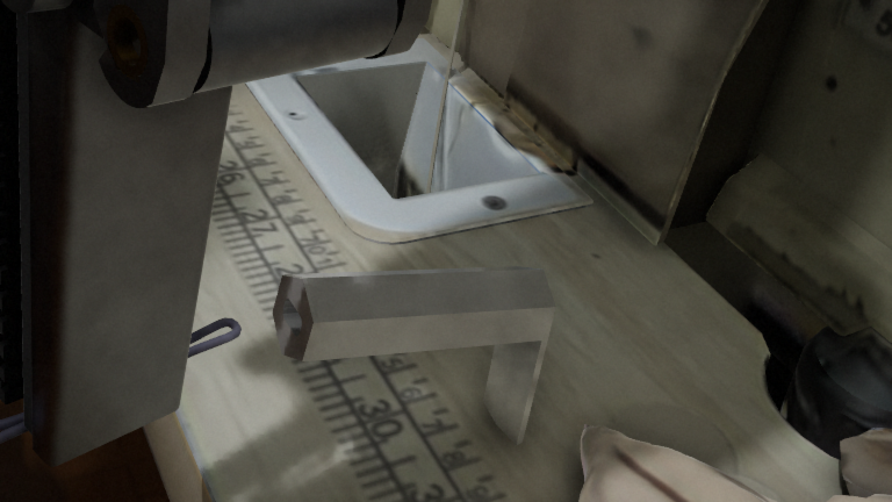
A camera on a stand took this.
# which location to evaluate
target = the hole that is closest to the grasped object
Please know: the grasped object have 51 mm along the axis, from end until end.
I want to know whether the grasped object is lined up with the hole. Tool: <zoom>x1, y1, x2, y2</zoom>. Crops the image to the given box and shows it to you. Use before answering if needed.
<zoom>130, 240, 300, 410</zoom>
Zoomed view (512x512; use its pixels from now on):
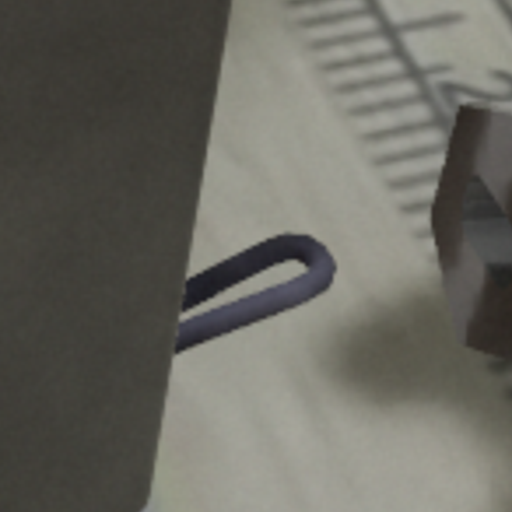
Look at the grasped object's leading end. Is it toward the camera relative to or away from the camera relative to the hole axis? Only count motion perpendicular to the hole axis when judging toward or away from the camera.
away
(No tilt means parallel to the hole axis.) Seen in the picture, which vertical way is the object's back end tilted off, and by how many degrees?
Down, 18°
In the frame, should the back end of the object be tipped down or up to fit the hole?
up
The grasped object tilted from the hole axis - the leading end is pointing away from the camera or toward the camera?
away
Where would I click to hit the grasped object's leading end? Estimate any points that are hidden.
(327, 251)
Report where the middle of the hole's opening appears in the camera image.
(489, 232)
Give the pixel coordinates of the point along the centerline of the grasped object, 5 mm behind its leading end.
(253, 284)
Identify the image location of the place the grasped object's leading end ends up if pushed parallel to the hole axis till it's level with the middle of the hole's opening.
(468, 242)
